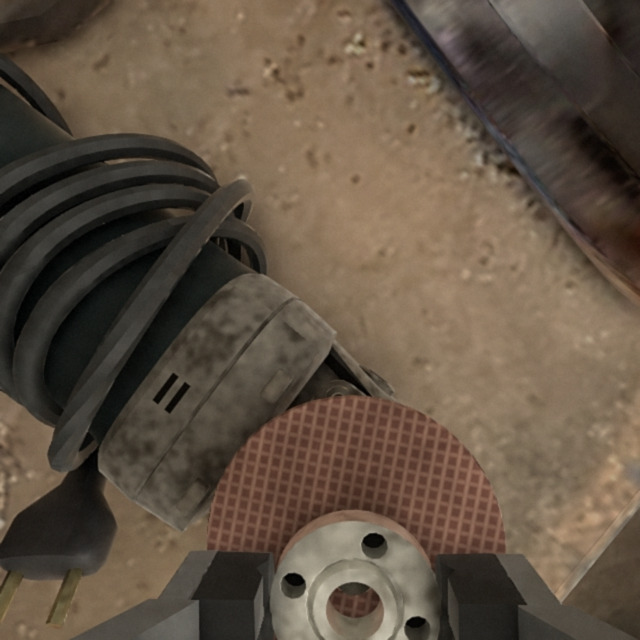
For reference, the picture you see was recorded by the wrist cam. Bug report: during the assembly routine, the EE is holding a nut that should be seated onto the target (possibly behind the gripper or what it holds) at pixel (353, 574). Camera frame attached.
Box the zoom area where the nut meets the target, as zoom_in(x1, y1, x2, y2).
zoom_in(200, 390, 450, 640)
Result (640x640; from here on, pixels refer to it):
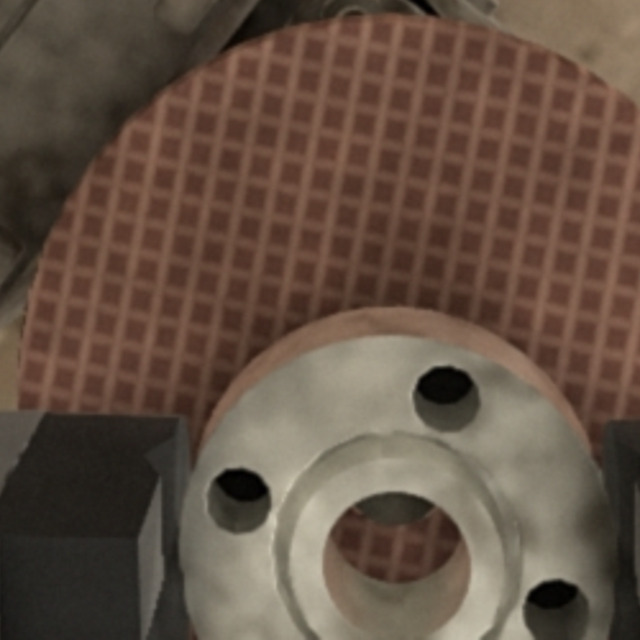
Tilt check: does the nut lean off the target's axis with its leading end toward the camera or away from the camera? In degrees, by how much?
0°
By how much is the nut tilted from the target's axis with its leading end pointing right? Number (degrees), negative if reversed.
0
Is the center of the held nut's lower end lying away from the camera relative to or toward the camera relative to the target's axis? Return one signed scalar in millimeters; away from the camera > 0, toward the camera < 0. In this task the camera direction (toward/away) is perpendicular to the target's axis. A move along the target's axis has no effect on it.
+2.2
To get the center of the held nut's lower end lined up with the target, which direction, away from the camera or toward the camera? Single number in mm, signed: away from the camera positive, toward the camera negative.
-2.2
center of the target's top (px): (393, 473)
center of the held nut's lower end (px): (395, 514)
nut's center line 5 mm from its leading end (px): (396, 556)
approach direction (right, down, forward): [0.07, 0.02, 1.00]
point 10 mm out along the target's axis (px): (394, 556)
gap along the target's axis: 1.4 mm
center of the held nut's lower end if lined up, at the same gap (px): (393, 483)
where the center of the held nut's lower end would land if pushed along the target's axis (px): (395, 503)
